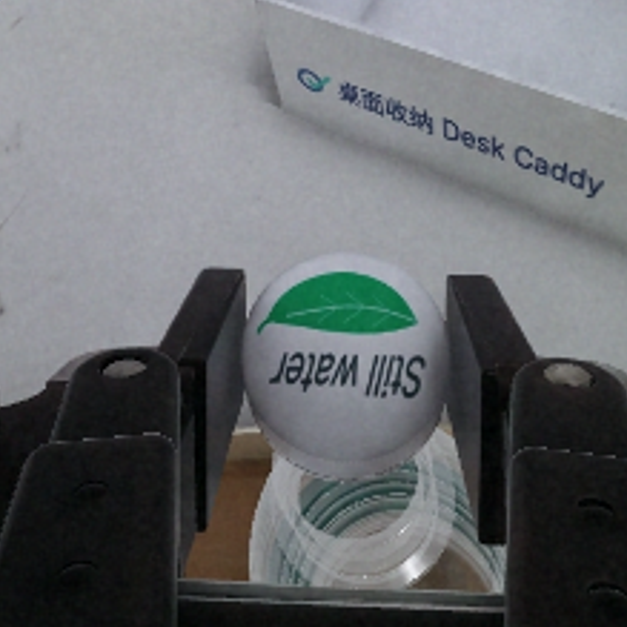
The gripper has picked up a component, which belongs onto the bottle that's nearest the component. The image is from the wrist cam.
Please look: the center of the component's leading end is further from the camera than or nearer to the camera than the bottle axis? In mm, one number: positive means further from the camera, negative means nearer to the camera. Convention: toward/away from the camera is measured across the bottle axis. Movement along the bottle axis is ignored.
+12.2

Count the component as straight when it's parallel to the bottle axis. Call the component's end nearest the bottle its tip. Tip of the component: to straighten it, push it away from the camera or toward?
Toward
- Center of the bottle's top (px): [350, 462]
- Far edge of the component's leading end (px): [318, 283]
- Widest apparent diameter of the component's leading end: 204 px
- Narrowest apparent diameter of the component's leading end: 199 px
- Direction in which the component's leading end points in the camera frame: [0.05, 0.52, 0.85]
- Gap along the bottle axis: 4.1 mm
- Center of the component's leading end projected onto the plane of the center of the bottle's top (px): [348, 384]
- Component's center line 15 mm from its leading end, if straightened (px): [335, 336]
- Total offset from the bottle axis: 12.7 mm
